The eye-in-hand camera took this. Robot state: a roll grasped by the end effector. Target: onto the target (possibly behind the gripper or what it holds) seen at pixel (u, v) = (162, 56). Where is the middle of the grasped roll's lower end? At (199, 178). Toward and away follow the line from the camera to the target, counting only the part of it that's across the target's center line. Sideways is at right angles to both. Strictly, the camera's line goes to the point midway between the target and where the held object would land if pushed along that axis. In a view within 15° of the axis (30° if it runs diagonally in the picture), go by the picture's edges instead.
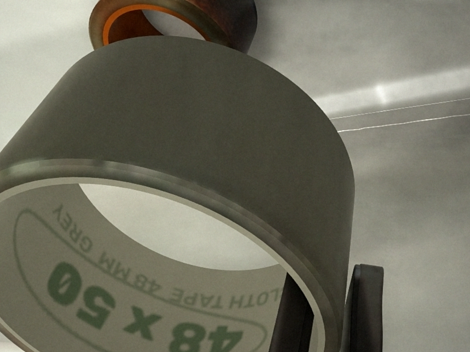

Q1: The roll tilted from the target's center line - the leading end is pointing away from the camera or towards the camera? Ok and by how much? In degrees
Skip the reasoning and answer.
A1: 14° away
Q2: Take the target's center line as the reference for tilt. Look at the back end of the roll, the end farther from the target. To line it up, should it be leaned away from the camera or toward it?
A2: Away
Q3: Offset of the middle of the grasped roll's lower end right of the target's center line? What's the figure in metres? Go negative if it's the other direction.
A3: 0.0240
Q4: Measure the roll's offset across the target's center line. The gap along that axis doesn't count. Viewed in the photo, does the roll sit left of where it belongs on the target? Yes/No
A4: No
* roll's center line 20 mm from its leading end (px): (180, 228)
